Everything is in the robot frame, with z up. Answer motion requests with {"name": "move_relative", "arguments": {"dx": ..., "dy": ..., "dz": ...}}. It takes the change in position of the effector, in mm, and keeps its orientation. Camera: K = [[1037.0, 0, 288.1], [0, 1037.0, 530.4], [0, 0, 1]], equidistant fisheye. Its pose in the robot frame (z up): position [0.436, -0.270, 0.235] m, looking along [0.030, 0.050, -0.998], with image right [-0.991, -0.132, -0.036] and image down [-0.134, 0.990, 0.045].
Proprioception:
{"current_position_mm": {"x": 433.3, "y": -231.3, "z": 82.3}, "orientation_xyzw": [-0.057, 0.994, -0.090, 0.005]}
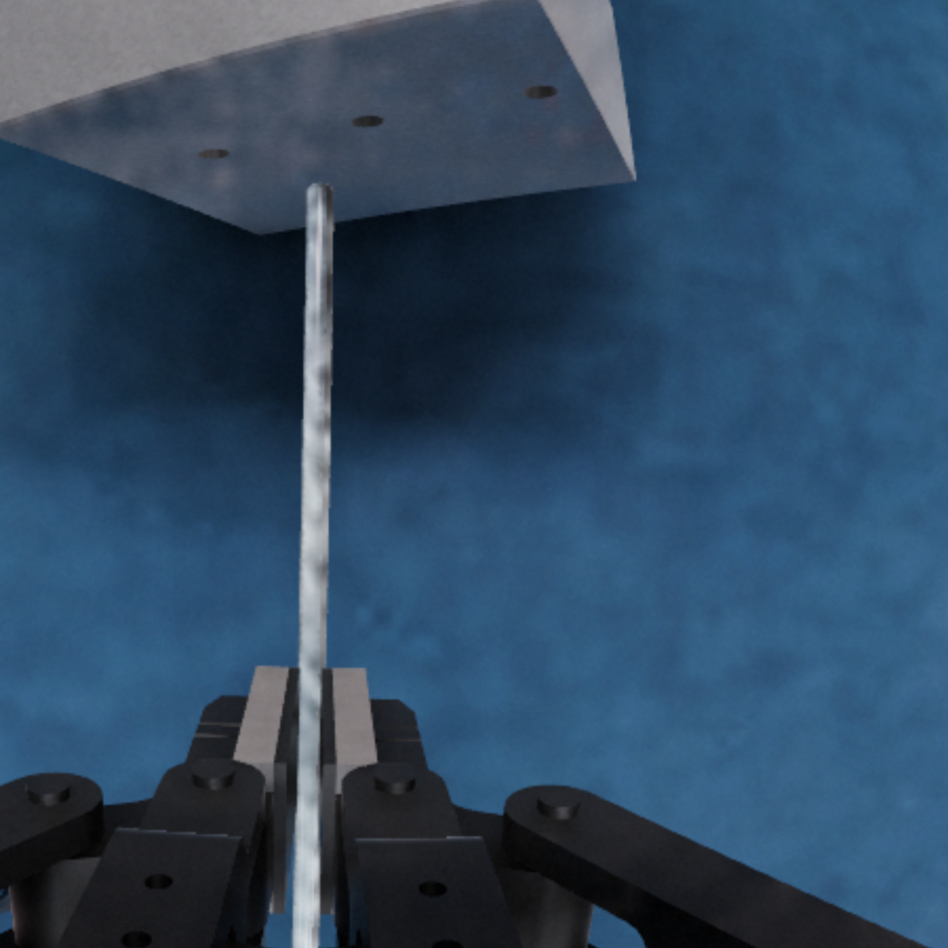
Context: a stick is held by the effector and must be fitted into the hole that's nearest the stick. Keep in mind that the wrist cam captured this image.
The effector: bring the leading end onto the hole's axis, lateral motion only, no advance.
{"name": "move_relative", "arguments": {"dx": -8.1, "dy": -1.6, "dz": 1.8}}
